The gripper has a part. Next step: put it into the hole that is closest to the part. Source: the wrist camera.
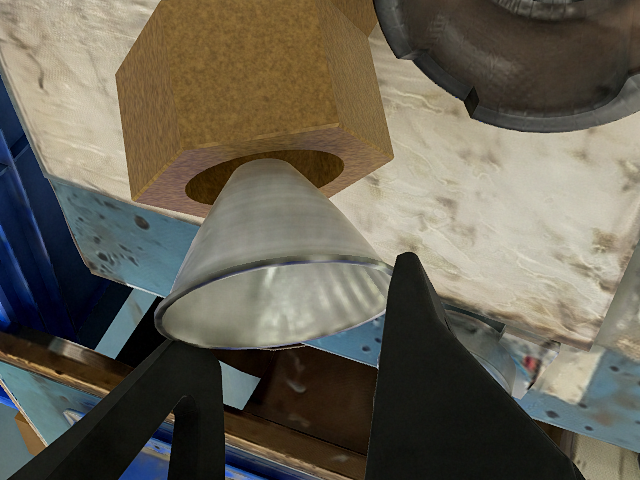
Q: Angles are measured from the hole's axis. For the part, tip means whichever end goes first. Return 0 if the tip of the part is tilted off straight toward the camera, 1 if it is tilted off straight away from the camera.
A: 1
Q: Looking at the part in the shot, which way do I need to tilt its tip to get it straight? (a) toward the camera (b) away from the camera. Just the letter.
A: a
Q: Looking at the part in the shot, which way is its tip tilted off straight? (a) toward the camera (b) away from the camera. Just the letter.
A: b
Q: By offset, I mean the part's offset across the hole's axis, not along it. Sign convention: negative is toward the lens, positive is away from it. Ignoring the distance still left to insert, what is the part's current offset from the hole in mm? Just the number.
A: -10.8
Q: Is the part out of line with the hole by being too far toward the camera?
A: Yes
